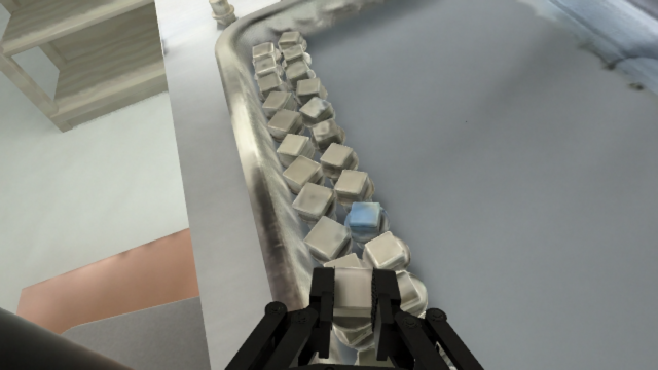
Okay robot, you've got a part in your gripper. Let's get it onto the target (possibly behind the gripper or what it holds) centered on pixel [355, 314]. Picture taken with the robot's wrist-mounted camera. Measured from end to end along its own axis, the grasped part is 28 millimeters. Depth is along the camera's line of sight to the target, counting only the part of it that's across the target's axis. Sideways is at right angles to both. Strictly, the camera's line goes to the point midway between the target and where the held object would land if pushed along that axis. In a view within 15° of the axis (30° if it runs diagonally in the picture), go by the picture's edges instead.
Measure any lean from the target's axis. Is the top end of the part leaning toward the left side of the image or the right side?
Right side

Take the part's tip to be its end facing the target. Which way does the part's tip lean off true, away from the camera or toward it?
Away

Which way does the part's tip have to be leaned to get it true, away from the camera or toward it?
Toward

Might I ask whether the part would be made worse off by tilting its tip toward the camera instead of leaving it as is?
No

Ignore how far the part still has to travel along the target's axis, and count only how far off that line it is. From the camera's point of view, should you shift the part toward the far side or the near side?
The far side

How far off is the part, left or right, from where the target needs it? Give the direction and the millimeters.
2 mm left

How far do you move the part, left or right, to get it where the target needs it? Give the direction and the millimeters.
2 mm right

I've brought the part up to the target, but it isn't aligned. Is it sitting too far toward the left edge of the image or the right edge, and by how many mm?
The left edge, 2 mm
